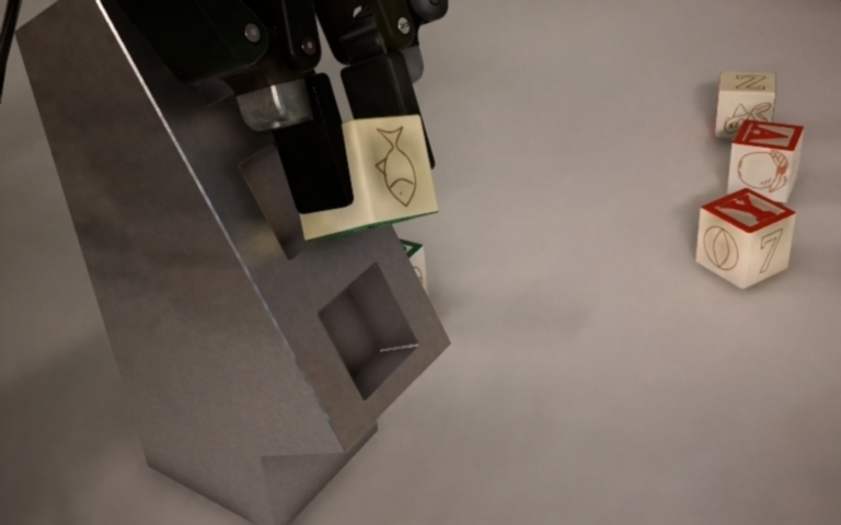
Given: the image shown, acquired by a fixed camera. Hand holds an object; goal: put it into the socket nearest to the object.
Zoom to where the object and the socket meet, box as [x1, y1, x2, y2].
[210, 70, 480, 340]
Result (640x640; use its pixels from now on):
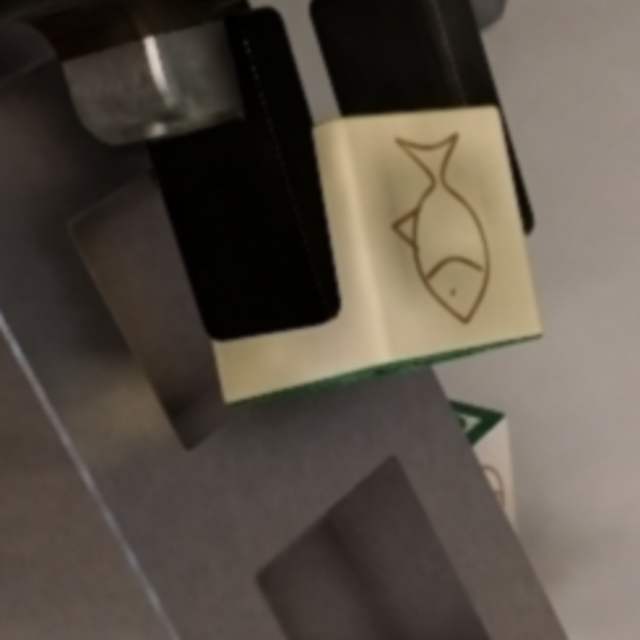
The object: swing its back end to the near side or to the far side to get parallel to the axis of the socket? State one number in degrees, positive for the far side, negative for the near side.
+1
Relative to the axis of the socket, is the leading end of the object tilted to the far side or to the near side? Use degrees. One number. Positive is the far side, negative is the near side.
+1
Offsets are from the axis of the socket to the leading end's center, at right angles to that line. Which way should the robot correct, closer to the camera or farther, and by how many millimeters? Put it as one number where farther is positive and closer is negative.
-11.2 mm
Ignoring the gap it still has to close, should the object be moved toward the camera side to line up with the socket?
Yes
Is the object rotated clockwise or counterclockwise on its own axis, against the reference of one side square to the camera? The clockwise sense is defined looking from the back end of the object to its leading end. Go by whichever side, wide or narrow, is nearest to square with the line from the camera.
Clockwise
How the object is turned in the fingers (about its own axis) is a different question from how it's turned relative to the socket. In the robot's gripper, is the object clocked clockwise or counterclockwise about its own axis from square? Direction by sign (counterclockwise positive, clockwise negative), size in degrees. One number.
-11
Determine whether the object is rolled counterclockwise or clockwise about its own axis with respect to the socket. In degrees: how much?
Clockwise, 21°
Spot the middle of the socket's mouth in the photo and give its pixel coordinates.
(206, 283)
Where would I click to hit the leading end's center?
(283, 278)
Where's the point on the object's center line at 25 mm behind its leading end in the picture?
(417, 239)
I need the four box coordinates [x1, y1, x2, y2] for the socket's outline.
[61, 122, 337, 453]
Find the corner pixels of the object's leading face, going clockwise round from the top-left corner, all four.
(172, 170), (341, 158), (387, 380), (220, 408)
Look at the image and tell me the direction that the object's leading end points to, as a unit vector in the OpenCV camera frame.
[-0.72, 0.14, 0.68]
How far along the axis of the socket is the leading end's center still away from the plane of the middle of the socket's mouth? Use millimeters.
2.0 mm
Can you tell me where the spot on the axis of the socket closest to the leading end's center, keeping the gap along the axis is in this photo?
(216, 280)
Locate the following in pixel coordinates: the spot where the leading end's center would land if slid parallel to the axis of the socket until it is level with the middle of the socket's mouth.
(273, 282)
